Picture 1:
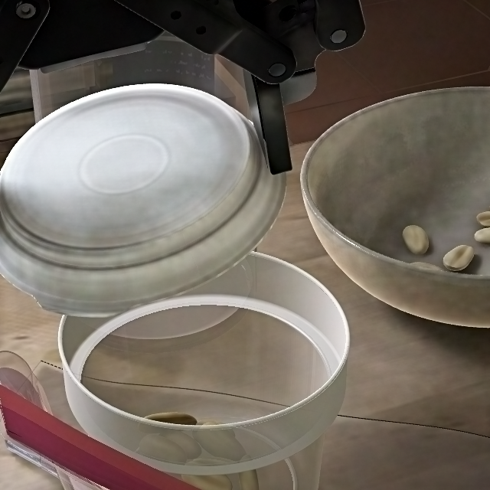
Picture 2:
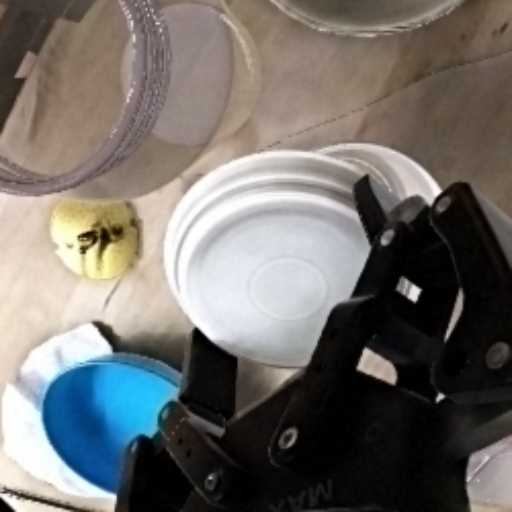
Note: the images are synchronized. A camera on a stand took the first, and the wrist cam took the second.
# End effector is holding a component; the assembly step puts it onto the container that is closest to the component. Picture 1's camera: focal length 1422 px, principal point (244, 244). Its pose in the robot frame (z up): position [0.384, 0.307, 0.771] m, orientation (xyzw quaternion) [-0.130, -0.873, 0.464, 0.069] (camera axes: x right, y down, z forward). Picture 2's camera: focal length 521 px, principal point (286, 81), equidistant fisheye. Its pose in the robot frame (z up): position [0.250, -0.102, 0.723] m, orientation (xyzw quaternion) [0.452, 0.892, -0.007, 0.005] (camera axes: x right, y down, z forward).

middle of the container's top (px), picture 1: (203, 329)
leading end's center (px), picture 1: (132, 202)
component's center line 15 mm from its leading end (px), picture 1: (122, 165)
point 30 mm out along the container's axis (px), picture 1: (201, 250)
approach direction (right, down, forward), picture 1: [0.00, 0.83, 0.56]
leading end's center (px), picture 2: (291, 271)
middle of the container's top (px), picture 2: (355, 245)
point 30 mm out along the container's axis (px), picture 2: (363, 267)
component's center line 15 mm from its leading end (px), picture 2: (289, 293)
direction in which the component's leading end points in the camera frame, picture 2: [0.04, -0.21, 0.98]
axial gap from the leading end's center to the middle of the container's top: 0.036 m
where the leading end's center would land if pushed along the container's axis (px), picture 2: (291, 243)
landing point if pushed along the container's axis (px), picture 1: (137, 295)

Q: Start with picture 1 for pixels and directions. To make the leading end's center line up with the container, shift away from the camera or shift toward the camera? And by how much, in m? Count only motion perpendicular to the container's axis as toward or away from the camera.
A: toward, 0.019 m

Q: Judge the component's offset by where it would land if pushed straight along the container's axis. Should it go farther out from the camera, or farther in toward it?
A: Farther in toward the camera, 19 mm.

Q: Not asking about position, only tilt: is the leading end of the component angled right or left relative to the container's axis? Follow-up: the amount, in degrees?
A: right, 10 deg

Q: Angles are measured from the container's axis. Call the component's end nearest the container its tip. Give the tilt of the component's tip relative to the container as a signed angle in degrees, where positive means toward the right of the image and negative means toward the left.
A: +10°

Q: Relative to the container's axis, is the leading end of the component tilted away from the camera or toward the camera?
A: away

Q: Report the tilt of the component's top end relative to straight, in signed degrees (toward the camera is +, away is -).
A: +9°

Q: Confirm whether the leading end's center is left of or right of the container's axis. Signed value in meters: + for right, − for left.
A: -0.021

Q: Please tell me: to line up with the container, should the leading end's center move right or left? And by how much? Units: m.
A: right, 0.021 m
